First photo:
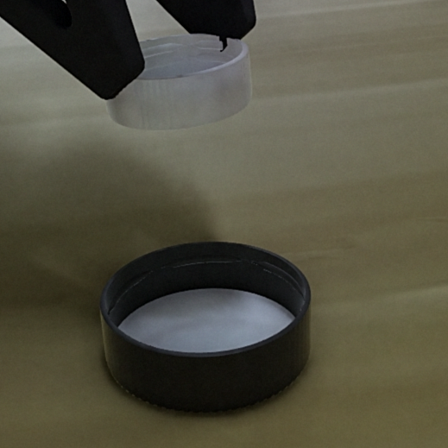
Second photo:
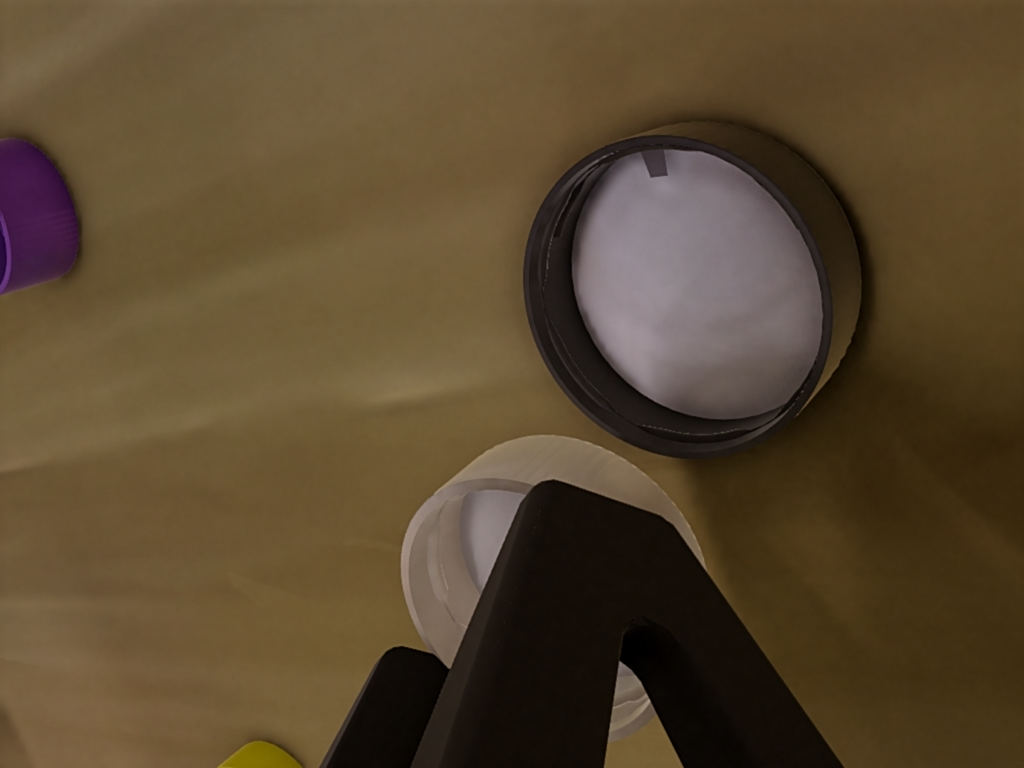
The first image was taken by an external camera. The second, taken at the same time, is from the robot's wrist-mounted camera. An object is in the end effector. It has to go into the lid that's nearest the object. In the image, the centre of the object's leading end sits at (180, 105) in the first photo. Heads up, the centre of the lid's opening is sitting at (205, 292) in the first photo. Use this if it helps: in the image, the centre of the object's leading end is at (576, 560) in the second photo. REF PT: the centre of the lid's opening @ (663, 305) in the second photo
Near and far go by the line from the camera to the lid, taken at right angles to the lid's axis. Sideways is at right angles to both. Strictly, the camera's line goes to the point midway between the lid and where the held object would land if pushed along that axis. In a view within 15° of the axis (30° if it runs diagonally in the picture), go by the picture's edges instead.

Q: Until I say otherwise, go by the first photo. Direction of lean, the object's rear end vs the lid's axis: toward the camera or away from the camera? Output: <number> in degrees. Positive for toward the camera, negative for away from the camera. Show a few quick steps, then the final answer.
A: If it were straight, the object would be seen about 69° from end-on
It's seen about 71° from end-on
Its rear end leans 71 - 69 = 2° away from the camera, so its leading end points toward the camera
Final answer: -2

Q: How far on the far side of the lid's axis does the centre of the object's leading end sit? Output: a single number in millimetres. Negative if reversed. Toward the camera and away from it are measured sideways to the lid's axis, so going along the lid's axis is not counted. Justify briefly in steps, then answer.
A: The first photo: leading end at (180, 105), lid at (205, 292)
The second photo: leading end at (576, 560), lid at (663, 305)
Let g be the gap along the axis, d the offset away from the first photo's camera, and s the offset to the right in the first photo
s ≈ -2.9 mm
In the first photo it looks 38.6 mm out along the axis: 0.84 g + 0.54 d = 38.6
In the second photo it looks 17.5 mm across the axis (down is positive): 0.88 d - 0.47 s = 17.5
Solving: g = 34.2 mm, d = 18.3 mm
Final answer: 18.3

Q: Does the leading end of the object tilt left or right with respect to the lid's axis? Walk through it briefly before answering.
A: Leading end at (180, 105)
10 mm back along its center line: (174, 59)
If it were straight, that would be at (177, 59)
The difference has a component of 2.8 px left
At about 4.95 px/mm, that's 2.8 / 4.95 = 0.6 mm
Its rear end leans asin(0.6 / 10) = 3° that way, so its leading end points right
Final answer: right
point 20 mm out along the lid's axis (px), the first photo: (200, 206)
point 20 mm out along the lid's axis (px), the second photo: (589, 354)
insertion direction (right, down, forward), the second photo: [0.54, -0.34, 0.77]
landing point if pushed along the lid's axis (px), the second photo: (703, 438)
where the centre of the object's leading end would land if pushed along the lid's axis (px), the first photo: (188, 249)

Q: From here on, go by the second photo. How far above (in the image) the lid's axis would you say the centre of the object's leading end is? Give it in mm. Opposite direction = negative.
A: -16.6

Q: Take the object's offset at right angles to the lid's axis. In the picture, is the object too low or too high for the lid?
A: It's too low in the picture.

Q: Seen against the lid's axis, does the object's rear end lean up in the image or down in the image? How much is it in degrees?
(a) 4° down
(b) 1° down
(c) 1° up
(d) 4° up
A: a
